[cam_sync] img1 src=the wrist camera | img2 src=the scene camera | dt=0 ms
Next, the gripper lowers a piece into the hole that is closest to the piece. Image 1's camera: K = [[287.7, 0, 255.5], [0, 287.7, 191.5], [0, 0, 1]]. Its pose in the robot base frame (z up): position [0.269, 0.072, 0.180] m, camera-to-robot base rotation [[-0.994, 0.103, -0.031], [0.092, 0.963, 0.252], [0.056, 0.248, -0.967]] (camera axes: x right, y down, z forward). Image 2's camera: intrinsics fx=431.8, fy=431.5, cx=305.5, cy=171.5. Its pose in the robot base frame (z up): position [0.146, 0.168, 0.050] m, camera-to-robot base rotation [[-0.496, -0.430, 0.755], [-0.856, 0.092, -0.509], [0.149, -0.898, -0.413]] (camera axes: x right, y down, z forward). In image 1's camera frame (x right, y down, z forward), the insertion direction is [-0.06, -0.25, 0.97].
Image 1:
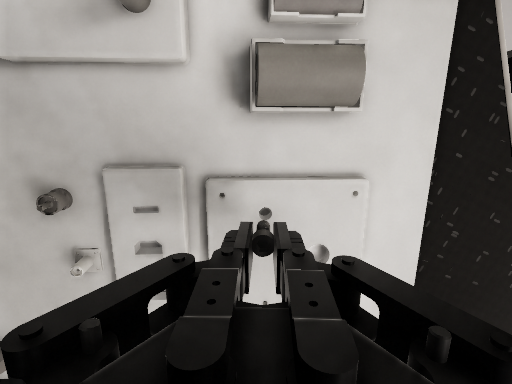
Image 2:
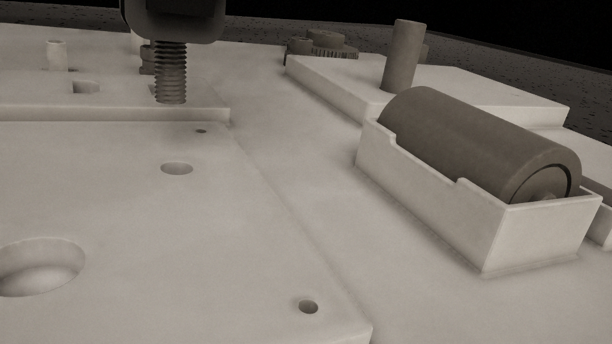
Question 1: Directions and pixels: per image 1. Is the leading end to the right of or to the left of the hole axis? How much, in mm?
left, 3.2 mm
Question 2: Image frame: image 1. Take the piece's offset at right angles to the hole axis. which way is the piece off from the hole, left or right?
left
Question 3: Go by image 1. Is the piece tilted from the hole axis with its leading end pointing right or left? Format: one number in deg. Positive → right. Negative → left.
5
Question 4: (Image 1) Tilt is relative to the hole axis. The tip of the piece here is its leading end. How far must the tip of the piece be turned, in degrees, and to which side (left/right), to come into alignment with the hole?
5 degrees, left
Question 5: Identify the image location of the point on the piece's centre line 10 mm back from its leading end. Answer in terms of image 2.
(170, 63)
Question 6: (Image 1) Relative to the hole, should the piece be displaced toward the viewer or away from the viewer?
Toward the viewer
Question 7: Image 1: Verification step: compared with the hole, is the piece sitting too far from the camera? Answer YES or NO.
YES
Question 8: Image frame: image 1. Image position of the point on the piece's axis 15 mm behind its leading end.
(263, 235)
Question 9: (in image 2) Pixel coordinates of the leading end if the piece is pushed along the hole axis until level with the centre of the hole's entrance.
(169, 163)
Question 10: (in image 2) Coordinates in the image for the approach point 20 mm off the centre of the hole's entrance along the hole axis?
(178, 100)
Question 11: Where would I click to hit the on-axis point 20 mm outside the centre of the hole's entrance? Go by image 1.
(268, 224)
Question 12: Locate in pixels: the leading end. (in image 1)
(263, 226)
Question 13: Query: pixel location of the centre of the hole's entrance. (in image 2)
(176, 167)
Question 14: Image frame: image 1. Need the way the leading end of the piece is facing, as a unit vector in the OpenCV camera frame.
[0.03, -0.25, 0.97]
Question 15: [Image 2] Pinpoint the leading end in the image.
(170, 101)
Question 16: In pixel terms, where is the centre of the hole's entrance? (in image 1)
(265, 213)
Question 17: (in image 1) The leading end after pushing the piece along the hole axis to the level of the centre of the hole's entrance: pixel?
(261, 216)
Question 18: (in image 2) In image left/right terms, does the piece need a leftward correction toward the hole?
No
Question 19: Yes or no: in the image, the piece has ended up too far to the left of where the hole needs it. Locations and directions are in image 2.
Yes
